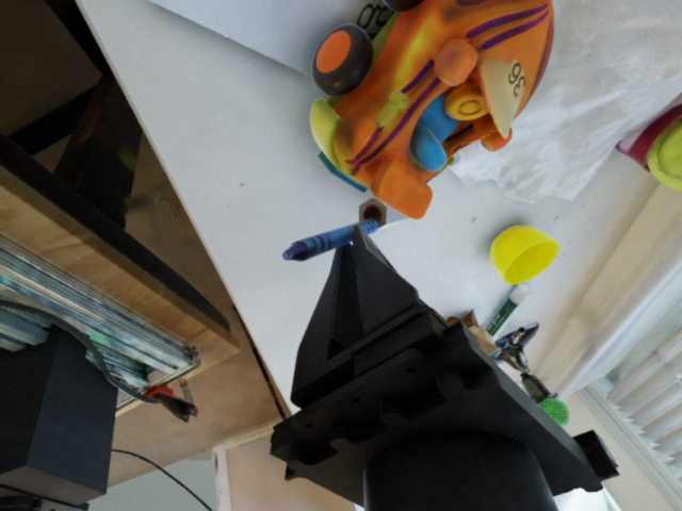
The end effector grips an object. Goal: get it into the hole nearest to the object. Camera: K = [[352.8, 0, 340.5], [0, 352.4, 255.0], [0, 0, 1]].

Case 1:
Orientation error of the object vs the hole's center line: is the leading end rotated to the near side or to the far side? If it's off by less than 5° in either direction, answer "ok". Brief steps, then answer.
If it were straight, the object would be seen about 24° from end-on
It's seen about 23° from end-on
Its back end leans 24 - 23 = 1° to the near side, so its leading end points to the far side
=> ok

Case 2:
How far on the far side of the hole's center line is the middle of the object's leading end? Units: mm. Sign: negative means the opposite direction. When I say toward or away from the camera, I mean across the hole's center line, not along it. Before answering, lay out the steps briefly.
Leading end at [371, 226], hole at [372, 215]
Gap along the axis ≈ 2.1 mm
Pushed straight in, it lands at [372, 225]
Its miss has a component of 1.8 px to the far side
Scale that way ≈ 1.54 px/mm
Offset = 1.8 / 1.54 = 1.2 mm
=> 1.2

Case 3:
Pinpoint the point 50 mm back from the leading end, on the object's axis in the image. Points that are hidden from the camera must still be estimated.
[331, 239]

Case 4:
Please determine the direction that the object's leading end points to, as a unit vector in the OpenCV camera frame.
[0.45, -0.20, 0.87]
